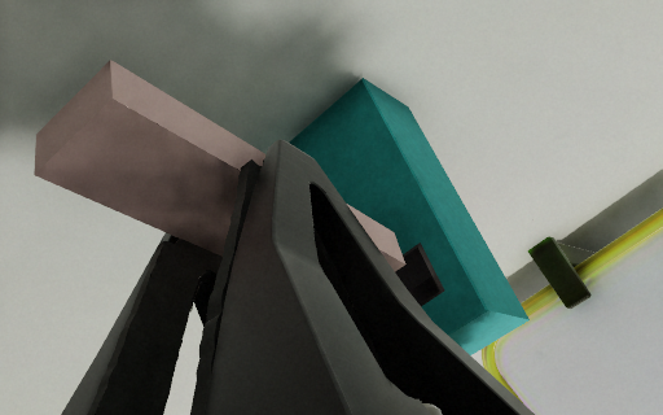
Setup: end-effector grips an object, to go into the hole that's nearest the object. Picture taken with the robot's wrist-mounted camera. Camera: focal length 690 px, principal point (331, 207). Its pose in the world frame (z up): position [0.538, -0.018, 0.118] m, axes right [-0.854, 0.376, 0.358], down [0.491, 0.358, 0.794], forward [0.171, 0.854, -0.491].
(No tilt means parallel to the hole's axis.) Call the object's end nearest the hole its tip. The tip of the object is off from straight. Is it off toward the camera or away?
toward
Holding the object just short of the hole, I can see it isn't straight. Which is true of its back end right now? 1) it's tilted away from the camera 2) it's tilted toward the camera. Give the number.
1
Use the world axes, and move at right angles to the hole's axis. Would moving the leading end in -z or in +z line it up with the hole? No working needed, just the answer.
+z
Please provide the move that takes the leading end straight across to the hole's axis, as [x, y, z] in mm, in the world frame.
[3.3, 0.9, 2.1]
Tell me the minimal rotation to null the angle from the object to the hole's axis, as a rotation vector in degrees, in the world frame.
[-10, -3, 2]
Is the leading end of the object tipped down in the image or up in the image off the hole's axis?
down
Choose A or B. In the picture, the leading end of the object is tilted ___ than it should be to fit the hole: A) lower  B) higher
A
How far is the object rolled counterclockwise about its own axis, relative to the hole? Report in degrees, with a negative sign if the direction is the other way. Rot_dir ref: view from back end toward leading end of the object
-1
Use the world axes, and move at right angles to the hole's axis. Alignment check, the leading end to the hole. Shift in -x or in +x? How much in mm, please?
3 mm +x
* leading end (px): (366, 270)
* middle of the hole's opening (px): (391, 293)
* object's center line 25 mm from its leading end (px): (293, 232)
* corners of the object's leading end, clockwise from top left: (330, 276), (394, 232), (406, 264), (339, 308)
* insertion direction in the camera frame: [0.59, 0.21, 0.78]
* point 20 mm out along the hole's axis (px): (344, 283)
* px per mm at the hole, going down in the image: 4.1
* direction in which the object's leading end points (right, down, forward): [0.63, 0.37, 0.69]
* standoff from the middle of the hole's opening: 14 mm
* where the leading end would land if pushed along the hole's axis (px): (399, 278)
